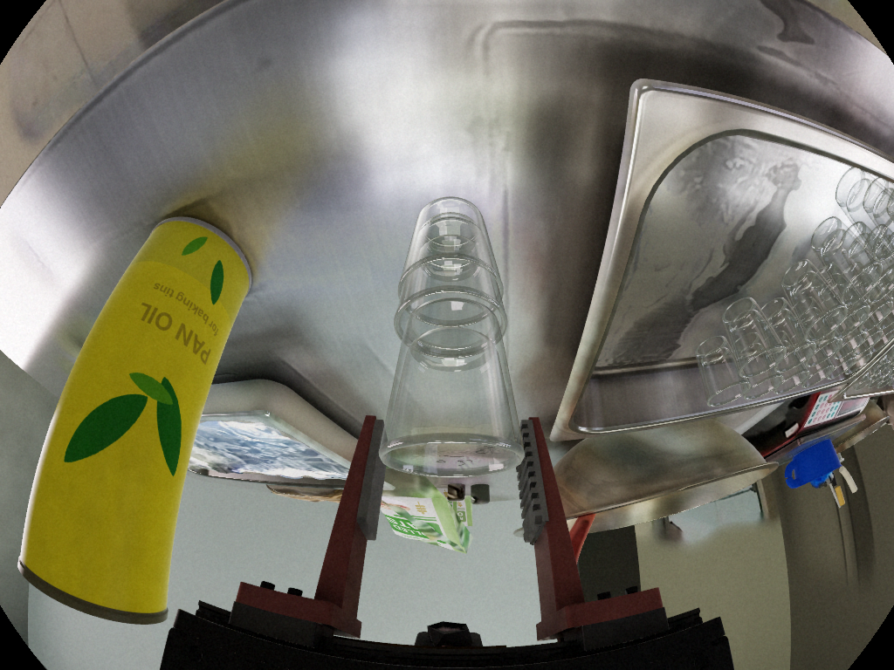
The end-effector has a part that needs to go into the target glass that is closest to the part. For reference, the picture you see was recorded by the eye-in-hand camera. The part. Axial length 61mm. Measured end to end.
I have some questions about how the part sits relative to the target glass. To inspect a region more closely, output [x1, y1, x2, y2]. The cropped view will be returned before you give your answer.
[290, 140, 610, 460]
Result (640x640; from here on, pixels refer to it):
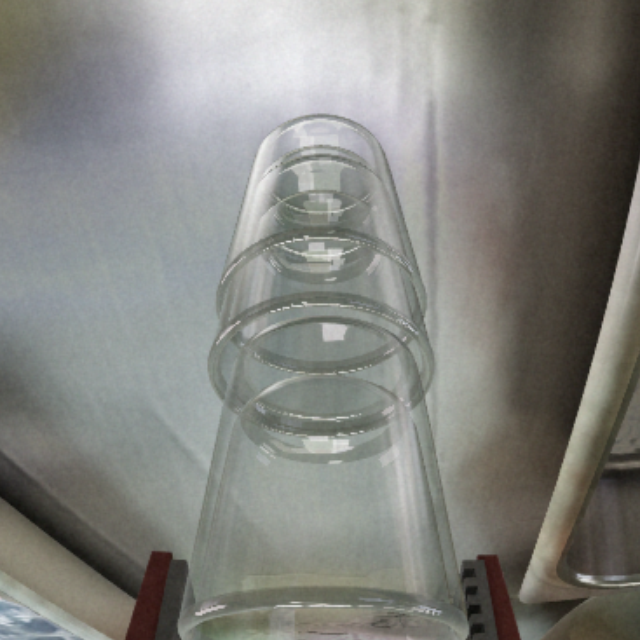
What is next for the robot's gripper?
Shift the part 6.9 mm further from the camera. Then push it straight in.
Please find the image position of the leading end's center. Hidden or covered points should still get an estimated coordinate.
(324, 371)
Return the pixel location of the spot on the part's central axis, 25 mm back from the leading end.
(324, 473)
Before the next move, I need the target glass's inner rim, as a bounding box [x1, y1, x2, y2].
[217, 307, 426, 435]
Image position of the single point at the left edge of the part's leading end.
(233, 371)
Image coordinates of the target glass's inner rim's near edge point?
(320, 307)
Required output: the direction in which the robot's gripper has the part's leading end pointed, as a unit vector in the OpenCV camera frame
[0.01, -0.82, 0.57]
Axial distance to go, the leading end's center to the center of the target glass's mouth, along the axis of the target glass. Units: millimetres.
3.1 mm
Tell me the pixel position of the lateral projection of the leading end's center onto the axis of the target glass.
(321, 390)
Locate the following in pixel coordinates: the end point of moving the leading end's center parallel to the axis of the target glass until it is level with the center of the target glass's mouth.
(324, 360)
